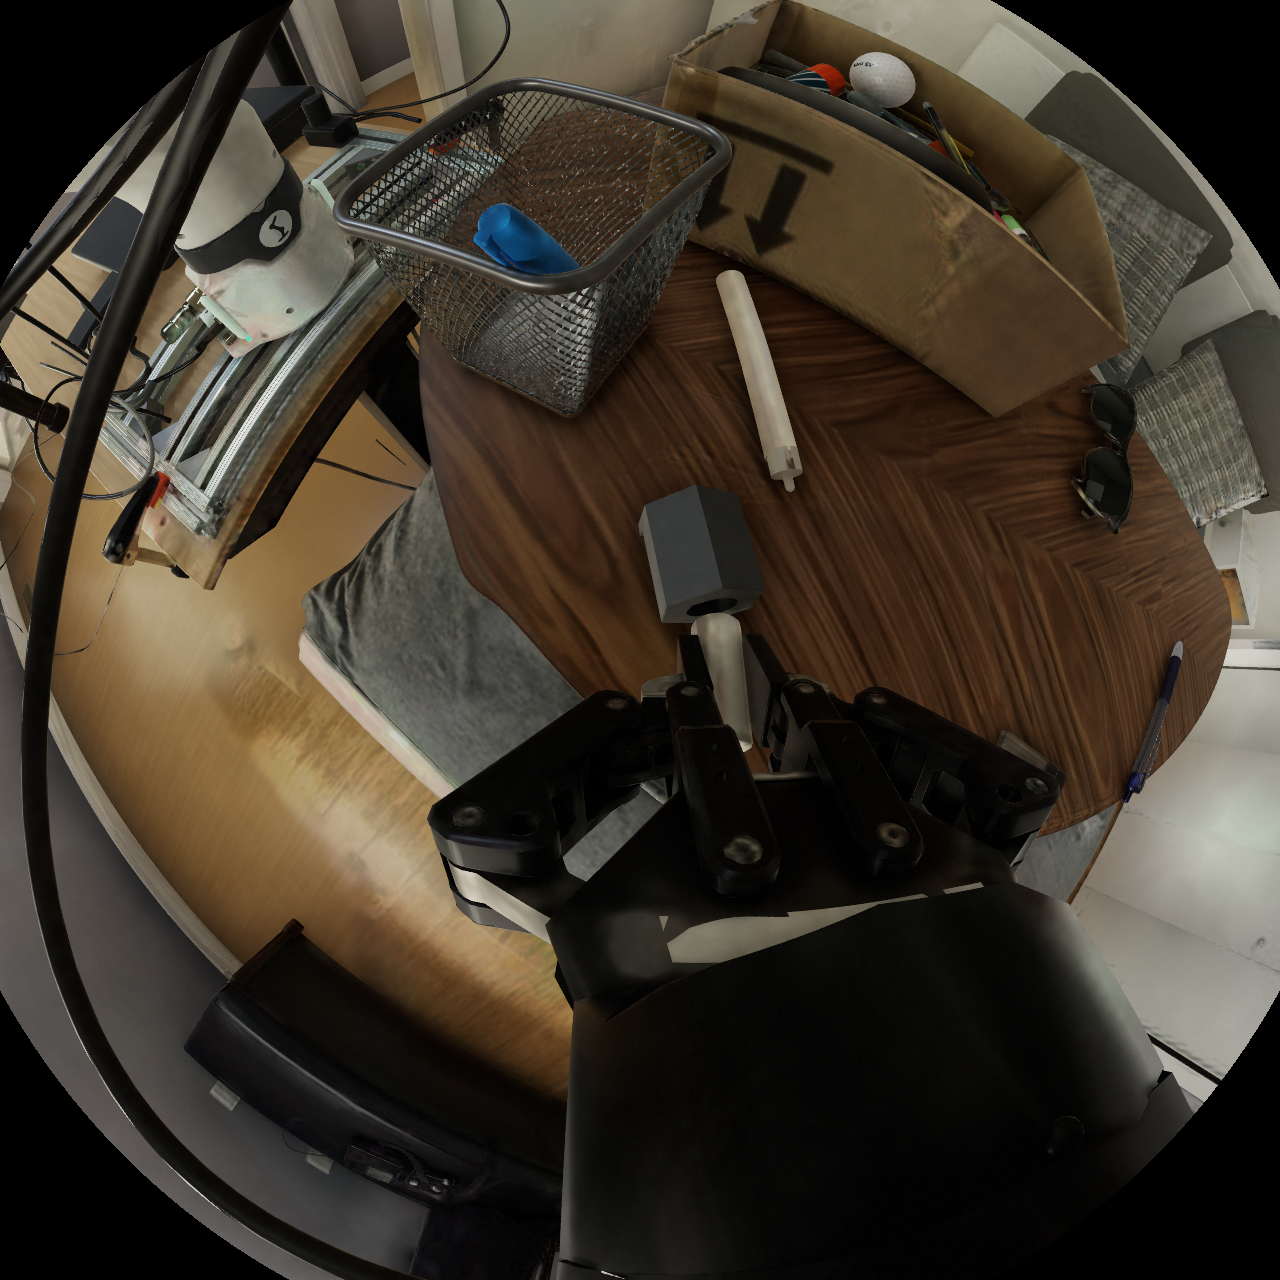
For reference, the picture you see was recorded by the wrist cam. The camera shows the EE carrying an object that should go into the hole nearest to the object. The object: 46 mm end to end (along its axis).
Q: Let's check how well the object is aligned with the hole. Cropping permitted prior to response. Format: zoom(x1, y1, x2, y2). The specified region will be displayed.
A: zoom(630, 570, 820, 760)
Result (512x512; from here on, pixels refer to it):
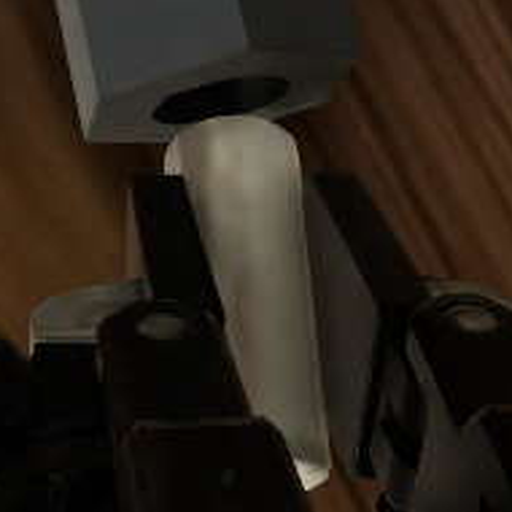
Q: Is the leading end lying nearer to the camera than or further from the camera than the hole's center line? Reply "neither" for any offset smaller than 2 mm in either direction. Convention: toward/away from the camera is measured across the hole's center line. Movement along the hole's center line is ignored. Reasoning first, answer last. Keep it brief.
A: Leading end at (228, 146), hole at (220, 100)
Gap along the axis ≈ 6.3 mm
Pushed straight in, it lands at (217, 101)
Its miss has a component of 0.4 px further from the camera
Scale that way ≈ 2.03 px/mm
Offset = 0.4 / 2.03 = 0.2 mm
Final answer: neither
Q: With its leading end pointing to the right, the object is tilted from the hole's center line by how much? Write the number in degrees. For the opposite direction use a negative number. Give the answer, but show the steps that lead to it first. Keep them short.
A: Leading end at (228, 146)
30 mm back along its center line: (246, 358)
If it were straight, that would be at (277, 370)
The difference has a component of 26.2 px to the left
At about 8.04 px/mm, that's 26.2 / 8.04 = 3.3 mm
Its back end leans asin(3.3 / 30) = 6° that way, so its leading end points to the right
Final answer: 6
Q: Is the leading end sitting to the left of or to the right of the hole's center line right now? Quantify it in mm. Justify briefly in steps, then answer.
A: Leading end at (228, 146), hole at (220, 100)
Gap along the axis ≈ 6.3 mm
Pushed straight in, it lands at (217, 101)
Its miss has a component of 2.3 px to the left
Scale that way ≈ 7.53 px/mm
Offset = 2.3 / 7.53 = 0.3 mm
Final answer: Left, 0.3 mm
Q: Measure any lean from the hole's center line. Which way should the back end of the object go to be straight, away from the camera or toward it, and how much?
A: Away from the camera, 18 degrees.
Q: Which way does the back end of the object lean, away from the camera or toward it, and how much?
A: Toward the camera, 18 degrees.
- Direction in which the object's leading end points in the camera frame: [-0.01, -0.87, 0.50]
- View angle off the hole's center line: 74°
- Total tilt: 19°
